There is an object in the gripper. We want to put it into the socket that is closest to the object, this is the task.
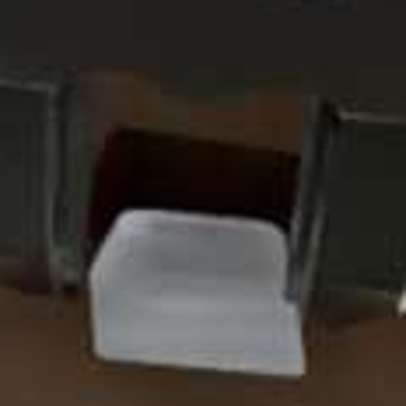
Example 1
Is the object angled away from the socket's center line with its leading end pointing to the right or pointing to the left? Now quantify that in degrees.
Left, 9°
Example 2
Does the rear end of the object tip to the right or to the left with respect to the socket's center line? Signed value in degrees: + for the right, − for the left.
9
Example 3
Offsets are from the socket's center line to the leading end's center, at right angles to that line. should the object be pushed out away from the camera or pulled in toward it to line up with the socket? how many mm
pulled in toward the camera, 1 mm
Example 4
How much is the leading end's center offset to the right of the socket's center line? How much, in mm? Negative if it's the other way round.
0
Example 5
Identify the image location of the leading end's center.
(194, 242)
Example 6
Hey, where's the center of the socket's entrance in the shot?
(202, 200)
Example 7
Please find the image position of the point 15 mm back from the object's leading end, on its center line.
(205, 326)
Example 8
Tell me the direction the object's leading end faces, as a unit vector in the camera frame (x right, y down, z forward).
[-0.11, -0.45, 0.89]
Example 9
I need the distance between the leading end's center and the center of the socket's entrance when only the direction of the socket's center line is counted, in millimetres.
8 mm
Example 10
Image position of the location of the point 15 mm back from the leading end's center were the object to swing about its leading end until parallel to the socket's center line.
(178, 310)
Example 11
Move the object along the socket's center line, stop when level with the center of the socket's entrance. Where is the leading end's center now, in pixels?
(202, 207)
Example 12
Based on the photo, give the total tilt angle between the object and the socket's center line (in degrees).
9°
